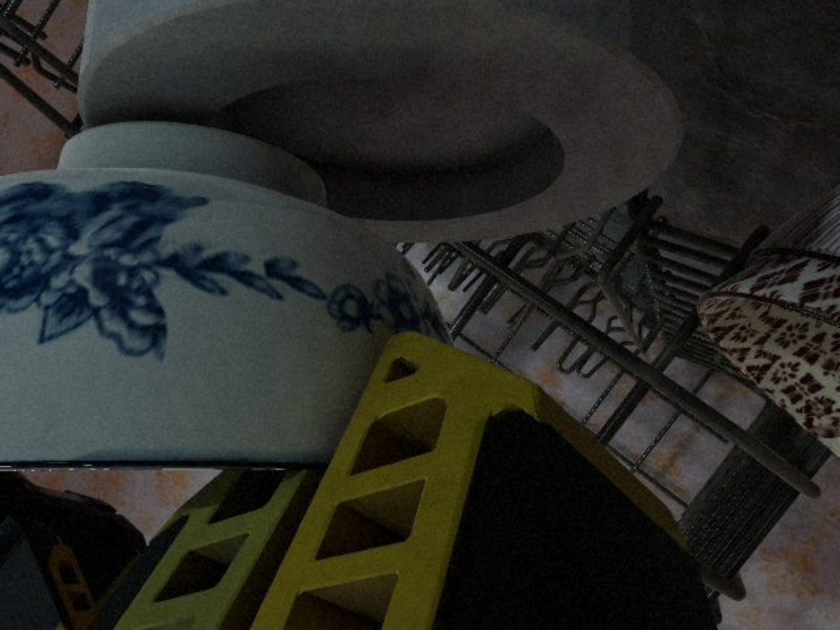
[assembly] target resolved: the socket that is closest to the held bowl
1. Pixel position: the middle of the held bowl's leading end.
[201, 177]
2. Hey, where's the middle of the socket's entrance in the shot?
[385, 167]
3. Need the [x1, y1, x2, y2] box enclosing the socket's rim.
[202, 77, 564, 220]
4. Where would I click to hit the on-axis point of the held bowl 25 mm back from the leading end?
[188, 300]
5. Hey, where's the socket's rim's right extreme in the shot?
[550, 185]
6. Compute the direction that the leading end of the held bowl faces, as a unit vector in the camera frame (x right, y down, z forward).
[0.03, -0.98, 0.20]
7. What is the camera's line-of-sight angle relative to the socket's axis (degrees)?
68
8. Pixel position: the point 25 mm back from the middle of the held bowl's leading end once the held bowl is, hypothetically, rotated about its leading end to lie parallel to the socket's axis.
[189, 301]
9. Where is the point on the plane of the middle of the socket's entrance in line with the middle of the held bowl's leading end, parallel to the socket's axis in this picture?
[202, 162]
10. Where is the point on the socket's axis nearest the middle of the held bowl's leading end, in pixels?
[385, 182]
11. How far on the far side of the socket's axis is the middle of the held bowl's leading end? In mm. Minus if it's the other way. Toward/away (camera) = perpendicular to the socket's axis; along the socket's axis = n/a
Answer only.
7.9
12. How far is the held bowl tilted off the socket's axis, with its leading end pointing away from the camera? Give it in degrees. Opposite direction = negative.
1
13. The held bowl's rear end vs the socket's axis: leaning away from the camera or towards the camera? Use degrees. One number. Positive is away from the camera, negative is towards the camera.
-1
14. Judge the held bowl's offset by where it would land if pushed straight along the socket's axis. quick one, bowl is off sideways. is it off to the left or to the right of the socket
to the left
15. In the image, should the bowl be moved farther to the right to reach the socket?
Yes
